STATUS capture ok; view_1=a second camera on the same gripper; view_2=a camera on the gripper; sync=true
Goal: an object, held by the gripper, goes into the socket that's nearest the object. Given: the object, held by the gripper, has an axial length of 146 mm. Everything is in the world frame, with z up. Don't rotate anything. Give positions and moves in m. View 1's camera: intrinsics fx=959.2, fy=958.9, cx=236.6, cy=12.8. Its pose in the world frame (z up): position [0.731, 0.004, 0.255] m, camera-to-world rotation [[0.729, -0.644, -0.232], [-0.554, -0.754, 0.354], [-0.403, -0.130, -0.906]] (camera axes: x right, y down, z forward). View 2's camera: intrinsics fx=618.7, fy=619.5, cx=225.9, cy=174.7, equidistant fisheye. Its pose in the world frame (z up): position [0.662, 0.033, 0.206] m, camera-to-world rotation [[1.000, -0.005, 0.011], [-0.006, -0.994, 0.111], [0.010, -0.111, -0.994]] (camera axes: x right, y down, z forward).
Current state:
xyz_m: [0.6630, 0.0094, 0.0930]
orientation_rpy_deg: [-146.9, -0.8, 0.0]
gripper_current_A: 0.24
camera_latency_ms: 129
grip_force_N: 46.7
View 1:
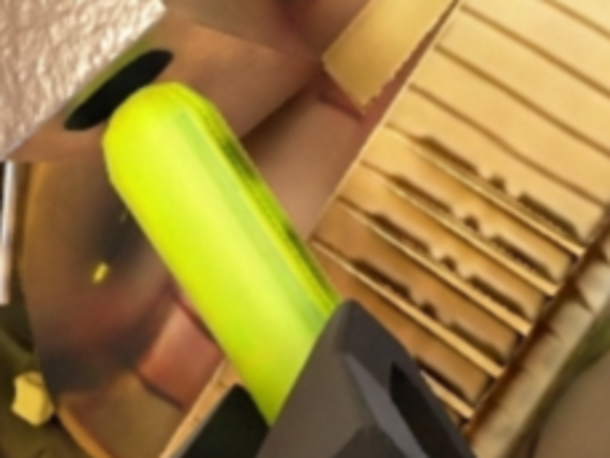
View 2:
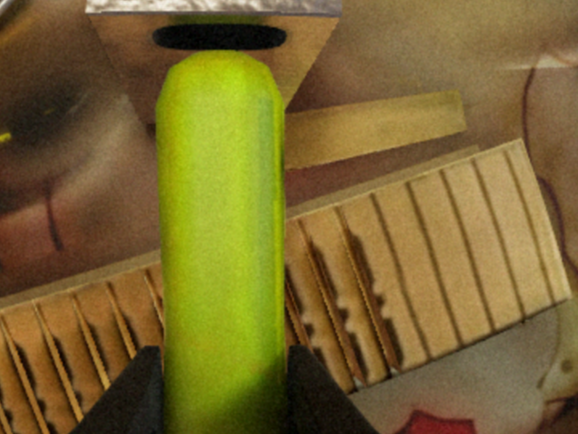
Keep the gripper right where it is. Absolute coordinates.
[0.6630, 0.0094, 0.0930]
